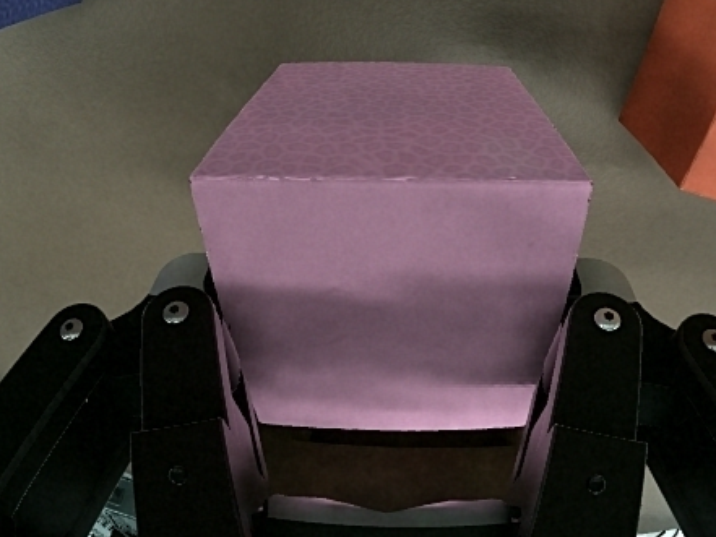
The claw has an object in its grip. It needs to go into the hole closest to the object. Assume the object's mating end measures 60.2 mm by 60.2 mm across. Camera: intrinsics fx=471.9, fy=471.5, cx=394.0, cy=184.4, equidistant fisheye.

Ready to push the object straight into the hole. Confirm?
Not yet. Roll the object 2 degrees clockwise, as seen from its back end. Move the object 4.9 mm right and 6.1 mm away from the camera. Then guide it straight in.
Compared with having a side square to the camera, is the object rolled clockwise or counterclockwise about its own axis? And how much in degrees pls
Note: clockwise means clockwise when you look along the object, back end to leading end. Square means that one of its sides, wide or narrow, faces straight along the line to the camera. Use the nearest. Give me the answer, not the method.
0 degrees
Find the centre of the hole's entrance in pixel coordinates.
(411,359)
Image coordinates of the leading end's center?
(393,335)
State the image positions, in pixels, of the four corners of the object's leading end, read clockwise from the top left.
(299,261), (490,263), (526,429), (259,425)
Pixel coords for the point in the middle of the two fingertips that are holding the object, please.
(394,198)
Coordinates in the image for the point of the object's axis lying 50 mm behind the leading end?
(395,166)
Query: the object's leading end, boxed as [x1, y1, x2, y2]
[259, 261, 526, 429]
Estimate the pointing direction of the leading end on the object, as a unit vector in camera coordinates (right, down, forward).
[-0.01, 0.86, 0.51]
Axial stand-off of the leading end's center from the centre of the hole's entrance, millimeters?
17.2 mm
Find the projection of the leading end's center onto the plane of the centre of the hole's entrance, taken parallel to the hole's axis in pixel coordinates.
(394,375)
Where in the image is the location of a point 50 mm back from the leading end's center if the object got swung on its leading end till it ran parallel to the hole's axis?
(391,164)
